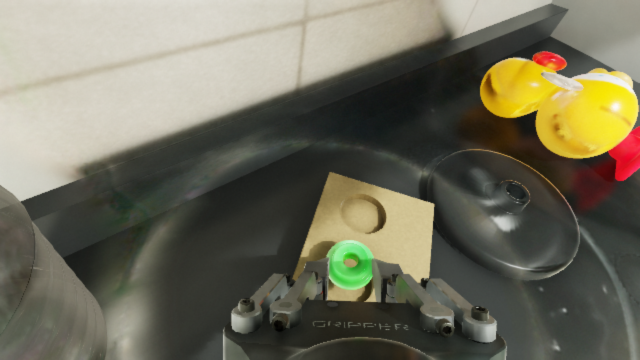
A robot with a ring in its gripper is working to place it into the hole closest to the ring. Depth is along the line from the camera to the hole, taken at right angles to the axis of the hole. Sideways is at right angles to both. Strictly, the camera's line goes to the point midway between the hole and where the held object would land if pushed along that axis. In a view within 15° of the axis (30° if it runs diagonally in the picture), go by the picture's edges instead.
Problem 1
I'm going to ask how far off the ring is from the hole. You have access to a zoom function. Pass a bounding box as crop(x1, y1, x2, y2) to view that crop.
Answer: crop(280, 210, 390, 320)
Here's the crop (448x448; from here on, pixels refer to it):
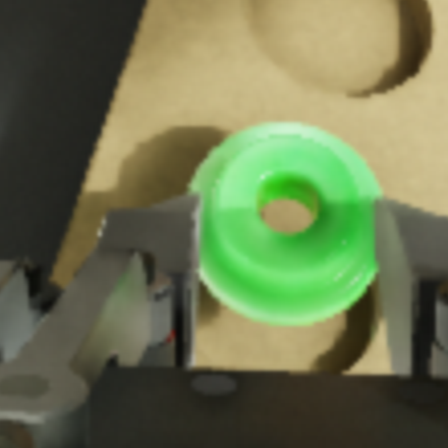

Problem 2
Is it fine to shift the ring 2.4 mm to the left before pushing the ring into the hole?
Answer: No. That move goes the wrong way. Swing the ring's rear end 6° to the right and 11° further from the camera, pivoting on its lower end. Move the ring 2.4 mm to the right. Then slide it straight in.

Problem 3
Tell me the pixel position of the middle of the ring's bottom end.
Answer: [284, 227]

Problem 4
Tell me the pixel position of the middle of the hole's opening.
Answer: [276, 275]

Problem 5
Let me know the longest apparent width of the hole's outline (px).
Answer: 228 px

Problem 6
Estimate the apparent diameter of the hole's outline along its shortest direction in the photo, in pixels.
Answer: 202 px

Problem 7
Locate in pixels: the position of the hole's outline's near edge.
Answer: [229, 371]

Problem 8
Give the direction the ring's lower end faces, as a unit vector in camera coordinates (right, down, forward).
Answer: [0.04, 0.53, 0.85]

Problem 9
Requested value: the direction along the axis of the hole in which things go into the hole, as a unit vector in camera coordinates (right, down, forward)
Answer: [-0.15, 0.62, 0.77]

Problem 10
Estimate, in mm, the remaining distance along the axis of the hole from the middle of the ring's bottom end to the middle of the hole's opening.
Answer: 13.1 mm

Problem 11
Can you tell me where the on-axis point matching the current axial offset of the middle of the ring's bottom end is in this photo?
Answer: [292, 243]

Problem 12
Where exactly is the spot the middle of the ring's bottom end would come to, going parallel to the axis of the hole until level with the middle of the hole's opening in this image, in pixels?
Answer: [268, 260]

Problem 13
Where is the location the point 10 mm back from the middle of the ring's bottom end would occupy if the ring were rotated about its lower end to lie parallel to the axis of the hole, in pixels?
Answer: [297, 200]
